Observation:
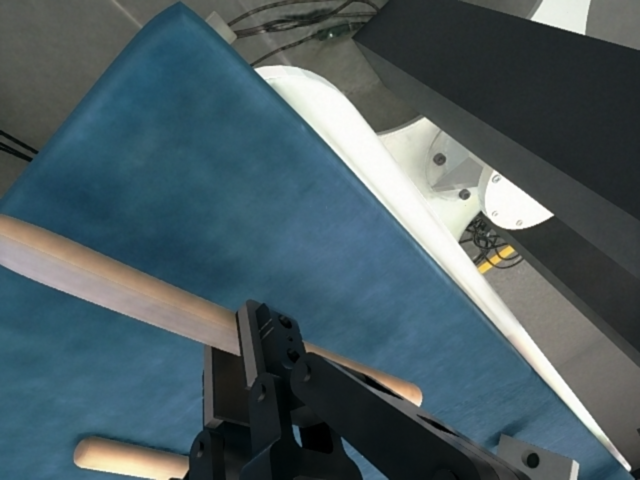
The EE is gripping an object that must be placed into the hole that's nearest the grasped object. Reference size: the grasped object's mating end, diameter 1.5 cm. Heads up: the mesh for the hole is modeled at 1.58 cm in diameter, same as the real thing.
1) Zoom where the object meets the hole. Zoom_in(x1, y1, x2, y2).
zoom_in(360, 250, 590, 480)
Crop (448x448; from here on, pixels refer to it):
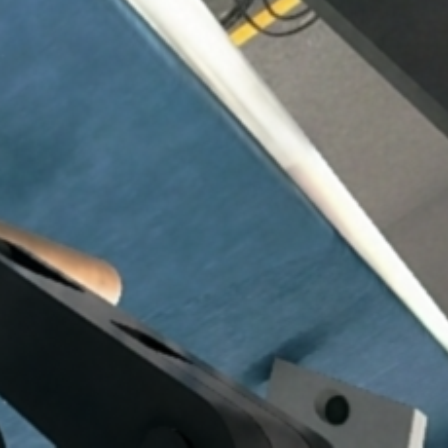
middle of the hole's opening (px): (331, 406)
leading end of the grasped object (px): (105, 289)
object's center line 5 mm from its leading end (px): (95, 285)
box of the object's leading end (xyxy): [87, 267, 124, 312]
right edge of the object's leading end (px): (123, 284)
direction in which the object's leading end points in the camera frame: [0.70, 0.44, 0.56]

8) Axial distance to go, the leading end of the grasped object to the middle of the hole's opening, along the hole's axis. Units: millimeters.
Can't tell exactly from nearly end-on: roughly 212 to 260 mm. A side view would settle it.
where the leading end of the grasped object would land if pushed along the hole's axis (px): (327, 417)
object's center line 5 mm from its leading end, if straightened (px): (97, 284)

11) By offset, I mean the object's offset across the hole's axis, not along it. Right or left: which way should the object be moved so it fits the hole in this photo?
right

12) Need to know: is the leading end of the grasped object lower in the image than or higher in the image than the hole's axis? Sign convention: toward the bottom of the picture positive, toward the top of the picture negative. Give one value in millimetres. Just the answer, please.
4.1
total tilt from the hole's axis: 8 degrees
